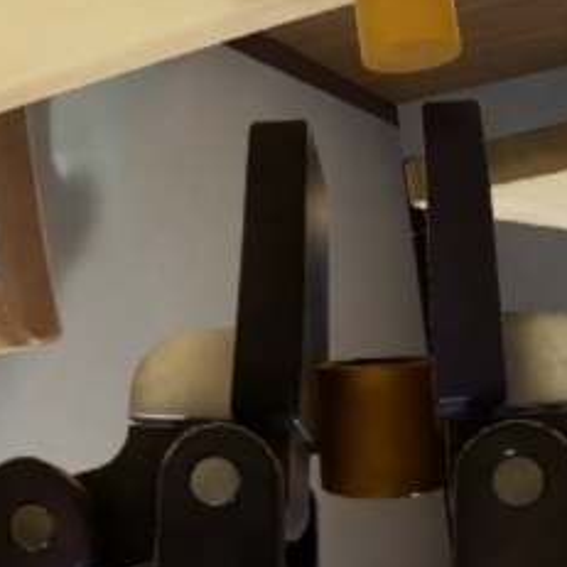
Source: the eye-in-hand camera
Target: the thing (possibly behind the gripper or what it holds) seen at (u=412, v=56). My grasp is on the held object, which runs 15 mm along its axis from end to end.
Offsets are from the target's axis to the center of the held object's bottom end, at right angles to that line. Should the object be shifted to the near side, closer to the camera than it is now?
Yes

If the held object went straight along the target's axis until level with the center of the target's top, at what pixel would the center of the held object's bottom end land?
(346, 85)

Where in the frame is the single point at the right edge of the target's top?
(461, 50)

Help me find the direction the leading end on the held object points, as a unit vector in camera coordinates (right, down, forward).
[-0.04, -0.97, 0.26]

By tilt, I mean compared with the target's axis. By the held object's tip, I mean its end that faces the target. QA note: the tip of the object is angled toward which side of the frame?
Right

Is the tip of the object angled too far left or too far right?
Too far right

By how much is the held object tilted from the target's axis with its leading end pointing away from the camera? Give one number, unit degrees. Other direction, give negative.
0

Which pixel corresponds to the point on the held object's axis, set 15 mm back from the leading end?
(385, 482)

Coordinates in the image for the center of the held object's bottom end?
(379, 361)

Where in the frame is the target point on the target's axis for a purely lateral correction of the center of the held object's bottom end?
(452, 356)

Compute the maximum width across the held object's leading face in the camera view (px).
129 px

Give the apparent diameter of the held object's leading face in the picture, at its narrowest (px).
9 px

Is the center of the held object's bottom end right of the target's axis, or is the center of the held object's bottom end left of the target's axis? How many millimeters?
Left, 8.3 mm

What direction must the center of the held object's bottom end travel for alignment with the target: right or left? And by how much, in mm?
Right, 8.3 mm

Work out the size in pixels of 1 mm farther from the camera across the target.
2.7

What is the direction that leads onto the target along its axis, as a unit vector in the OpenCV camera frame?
[-0.11, -0.96, 0.26]
